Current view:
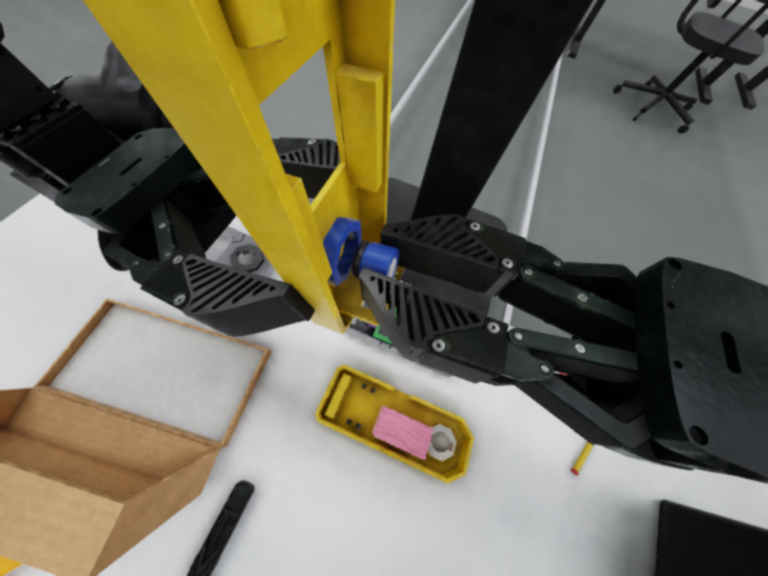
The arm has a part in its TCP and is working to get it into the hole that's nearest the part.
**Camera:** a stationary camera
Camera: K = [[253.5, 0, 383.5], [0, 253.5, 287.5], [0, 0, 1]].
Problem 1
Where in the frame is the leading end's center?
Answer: (359, 258)
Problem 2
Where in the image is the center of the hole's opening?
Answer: (348, 253)
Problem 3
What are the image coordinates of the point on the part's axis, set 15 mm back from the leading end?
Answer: (384, 266)
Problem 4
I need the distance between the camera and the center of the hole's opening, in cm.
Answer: 14.3 cm
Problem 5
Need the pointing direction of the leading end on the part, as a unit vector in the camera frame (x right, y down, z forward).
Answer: [-0.93, -0.30, 0.22]
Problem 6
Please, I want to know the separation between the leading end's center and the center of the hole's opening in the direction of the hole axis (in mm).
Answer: 7 mm
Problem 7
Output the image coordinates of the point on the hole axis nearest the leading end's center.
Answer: (359, 257)
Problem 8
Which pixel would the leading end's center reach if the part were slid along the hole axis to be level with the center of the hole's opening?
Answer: (347, 255)
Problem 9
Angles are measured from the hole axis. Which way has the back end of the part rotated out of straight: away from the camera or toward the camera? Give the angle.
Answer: Toward the camera, 3.8°
